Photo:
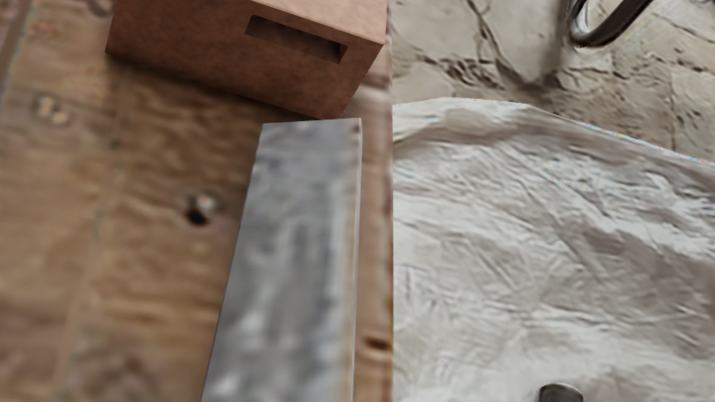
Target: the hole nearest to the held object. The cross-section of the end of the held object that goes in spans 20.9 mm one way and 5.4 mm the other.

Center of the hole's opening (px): (296, 39)
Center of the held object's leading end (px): (314, 127)
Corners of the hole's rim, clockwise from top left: (252, 14), (348, 46), (338, 64), (244, 33)
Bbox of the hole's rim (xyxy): [244, 14, 348, 64]
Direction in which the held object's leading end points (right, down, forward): [0.05, -0.66, 0.75]
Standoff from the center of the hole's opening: 19.5 mm
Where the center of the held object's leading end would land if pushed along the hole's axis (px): (322, 60)

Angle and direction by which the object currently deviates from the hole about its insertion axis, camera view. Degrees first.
25° counterclockwise

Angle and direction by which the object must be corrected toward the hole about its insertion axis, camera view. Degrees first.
25° clockwise

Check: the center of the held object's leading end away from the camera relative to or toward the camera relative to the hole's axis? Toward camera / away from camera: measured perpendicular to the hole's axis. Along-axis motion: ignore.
Away

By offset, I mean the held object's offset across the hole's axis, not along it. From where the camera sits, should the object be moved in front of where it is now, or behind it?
in front

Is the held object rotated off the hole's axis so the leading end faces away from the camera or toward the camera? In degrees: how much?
Away, 10°

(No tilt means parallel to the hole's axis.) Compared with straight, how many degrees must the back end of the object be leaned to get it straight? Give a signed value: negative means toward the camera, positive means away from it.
+10°

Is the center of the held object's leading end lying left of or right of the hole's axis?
Right

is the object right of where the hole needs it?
yes

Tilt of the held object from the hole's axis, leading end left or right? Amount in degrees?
Right, 1°

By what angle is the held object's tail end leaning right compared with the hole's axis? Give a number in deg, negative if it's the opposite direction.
-1
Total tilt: 10°
